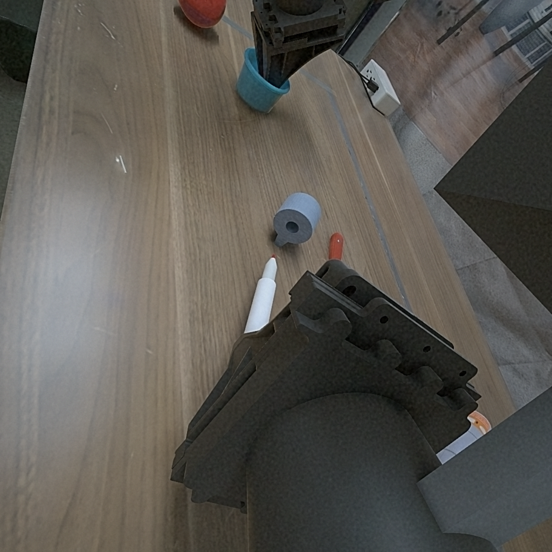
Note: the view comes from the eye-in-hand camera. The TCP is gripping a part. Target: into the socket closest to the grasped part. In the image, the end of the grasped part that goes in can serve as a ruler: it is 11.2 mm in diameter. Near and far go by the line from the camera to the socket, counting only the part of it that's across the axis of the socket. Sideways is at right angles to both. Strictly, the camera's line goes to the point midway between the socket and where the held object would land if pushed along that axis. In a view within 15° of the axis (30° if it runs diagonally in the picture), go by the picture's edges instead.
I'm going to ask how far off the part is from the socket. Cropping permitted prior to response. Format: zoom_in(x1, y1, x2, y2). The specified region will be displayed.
zoom_in(230, 180, 330, 280)
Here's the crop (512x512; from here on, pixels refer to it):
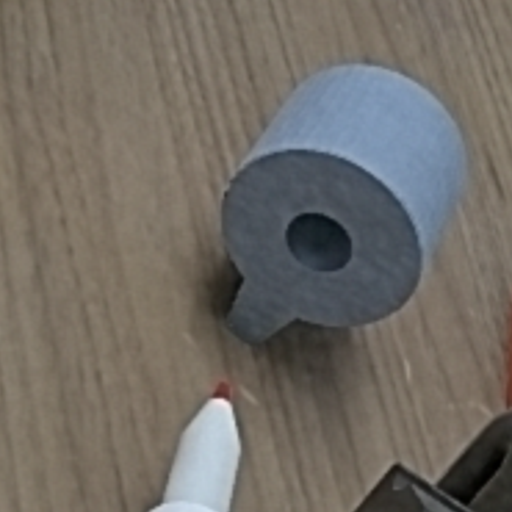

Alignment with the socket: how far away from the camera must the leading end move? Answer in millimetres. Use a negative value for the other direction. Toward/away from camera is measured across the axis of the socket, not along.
-3.6

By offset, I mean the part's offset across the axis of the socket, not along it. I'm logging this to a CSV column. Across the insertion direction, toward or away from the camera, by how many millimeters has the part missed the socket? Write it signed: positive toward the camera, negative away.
-3.6

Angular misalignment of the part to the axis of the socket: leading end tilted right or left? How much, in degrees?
left, 12°

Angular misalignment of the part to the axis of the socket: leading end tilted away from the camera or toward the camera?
away

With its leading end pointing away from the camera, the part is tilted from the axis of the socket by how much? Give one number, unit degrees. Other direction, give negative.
+7
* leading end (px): (224, 383)
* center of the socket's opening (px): (318, 242)
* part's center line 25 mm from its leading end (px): (202, 477)
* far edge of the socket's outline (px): (304, 265)
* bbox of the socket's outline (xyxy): [285, 212, 352, 272]
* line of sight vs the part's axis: 42°

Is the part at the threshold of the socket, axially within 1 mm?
no
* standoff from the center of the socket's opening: 43.7 mm
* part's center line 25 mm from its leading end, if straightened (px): (170, 473)
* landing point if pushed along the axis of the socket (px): (304, 249)
